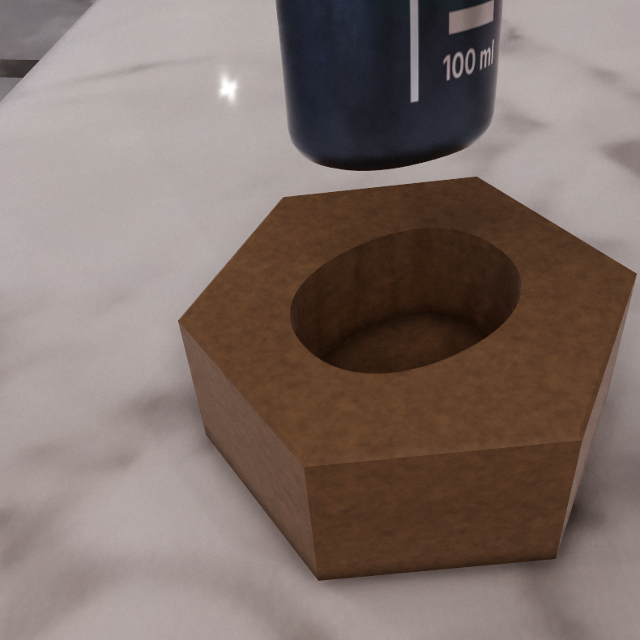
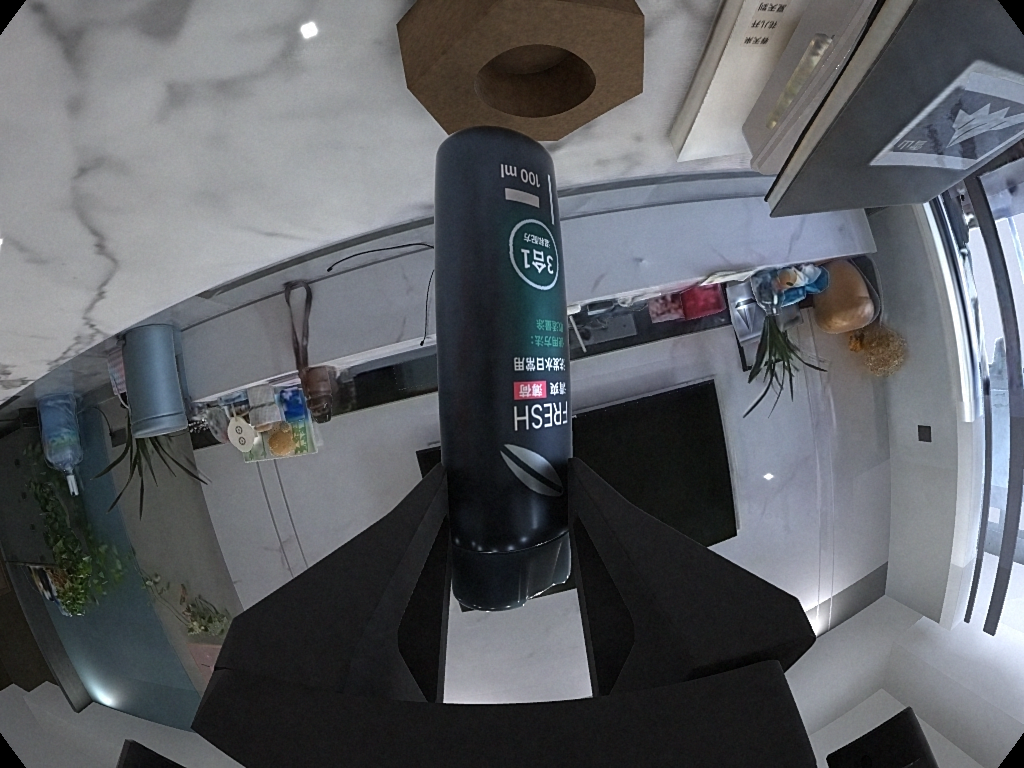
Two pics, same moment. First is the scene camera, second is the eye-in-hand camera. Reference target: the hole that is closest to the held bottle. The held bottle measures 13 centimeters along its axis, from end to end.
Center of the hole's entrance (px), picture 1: (405, 294)
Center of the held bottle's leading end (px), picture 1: (390, 142)
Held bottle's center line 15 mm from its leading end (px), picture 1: (392, 56)
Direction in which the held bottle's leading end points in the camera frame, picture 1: [0.05, 0.84, 0.53]
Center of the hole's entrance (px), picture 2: (538, 84)
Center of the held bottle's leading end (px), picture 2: (496, 150)
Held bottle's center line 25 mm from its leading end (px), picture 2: (499, 223)
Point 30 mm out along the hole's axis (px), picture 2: (563, 159)
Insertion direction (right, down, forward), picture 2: [-0.23, -0.97, 0.00]
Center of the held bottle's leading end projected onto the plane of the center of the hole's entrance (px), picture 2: (482, 102)
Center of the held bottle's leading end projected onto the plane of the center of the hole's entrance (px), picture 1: (391, 232)
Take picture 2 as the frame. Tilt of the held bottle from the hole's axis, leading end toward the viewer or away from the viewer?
Away
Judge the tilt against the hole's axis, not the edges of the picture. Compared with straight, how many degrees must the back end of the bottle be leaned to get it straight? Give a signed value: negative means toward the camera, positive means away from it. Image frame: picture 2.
+2°
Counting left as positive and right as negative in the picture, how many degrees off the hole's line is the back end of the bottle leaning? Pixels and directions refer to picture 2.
10°
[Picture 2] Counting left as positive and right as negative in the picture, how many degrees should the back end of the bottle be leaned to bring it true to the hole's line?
-10°
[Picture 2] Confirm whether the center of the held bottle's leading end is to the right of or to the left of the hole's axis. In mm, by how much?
Left, 18.6 mm
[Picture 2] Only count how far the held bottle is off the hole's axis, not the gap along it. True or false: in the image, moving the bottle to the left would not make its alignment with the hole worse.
False
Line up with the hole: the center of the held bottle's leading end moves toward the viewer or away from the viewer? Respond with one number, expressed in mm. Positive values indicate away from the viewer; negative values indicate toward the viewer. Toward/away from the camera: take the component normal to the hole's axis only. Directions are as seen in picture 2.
-1.3
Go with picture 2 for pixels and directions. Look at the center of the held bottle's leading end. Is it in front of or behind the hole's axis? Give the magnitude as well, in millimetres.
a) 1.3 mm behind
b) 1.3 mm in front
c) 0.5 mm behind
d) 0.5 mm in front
a
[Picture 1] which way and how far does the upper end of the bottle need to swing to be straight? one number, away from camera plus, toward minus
-10°
